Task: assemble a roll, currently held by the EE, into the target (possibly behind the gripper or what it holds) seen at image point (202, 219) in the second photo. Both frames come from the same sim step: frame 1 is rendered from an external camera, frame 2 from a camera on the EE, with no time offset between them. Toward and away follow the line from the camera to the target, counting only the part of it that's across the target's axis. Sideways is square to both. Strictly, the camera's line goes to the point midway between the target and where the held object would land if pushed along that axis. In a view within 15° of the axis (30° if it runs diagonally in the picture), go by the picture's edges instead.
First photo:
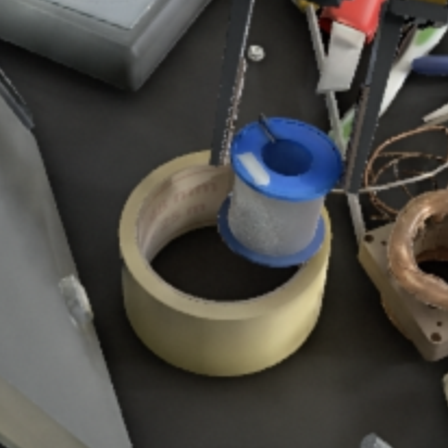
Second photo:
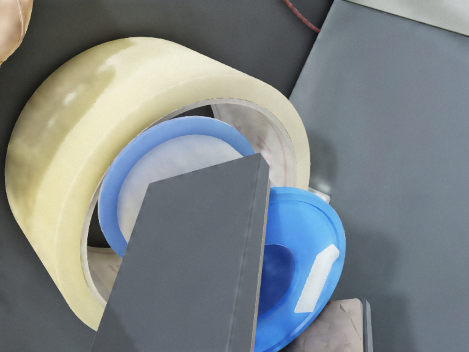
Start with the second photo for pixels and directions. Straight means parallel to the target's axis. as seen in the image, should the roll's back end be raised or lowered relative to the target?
it should be raised.
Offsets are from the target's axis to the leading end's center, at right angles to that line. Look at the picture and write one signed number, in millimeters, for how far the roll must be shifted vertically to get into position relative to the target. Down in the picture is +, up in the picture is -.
+1 mm
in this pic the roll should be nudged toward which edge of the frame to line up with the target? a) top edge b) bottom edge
b
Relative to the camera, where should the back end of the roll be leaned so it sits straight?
Away from the camera
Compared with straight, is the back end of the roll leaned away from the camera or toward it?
Toward the camera
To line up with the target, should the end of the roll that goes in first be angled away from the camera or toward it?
toward
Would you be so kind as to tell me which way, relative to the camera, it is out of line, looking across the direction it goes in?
Toward the camera
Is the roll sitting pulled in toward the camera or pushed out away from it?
Pulled in toward the camera, 20 mm.
